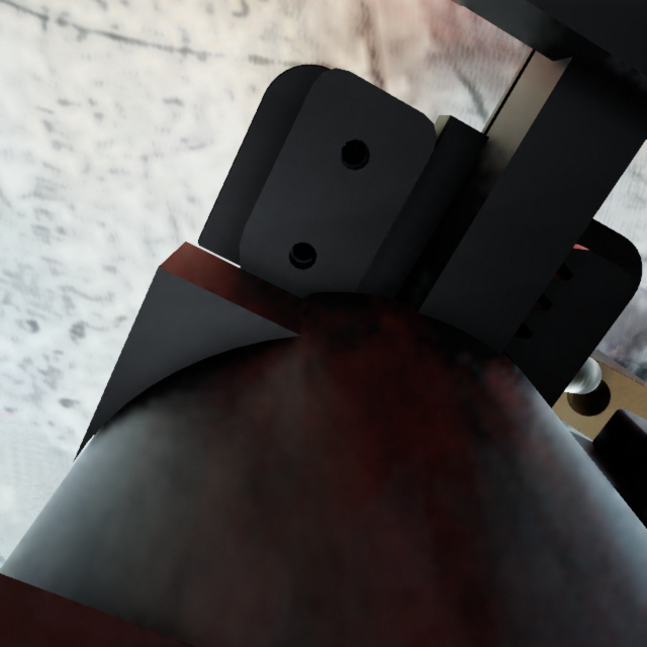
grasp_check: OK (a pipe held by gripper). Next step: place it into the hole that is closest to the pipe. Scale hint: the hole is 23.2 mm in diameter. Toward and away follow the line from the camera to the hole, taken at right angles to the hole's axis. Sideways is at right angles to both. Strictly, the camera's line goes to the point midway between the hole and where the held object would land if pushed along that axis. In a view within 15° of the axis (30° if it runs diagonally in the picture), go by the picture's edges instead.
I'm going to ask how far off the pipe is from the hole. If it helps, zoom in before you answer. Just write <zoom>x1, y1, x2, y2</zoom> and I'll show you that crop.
<zoom>510, 310, 630, 430</zoom>
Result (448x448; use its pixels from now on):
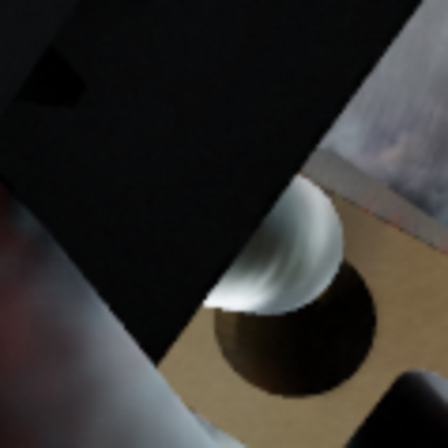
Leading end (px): (265, 240)
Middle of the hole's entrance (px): (292, 319)
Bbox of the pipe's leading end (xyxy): [190, 167, 344, 313]
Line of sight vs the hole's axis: 20.1°
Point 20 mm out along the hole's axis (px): (243, 297)
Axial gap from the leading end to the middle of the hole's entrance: 3.9 mm
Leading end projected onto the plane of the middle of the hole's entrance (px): (275, 245)
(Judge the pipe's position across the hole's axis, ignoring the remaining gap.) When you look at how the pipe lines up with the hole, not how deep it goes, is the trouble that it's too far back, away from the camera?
Yes
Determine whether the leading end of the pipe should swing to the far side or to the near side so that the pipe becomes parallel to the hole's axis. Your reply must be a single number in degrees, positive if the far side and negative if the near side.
-5.5
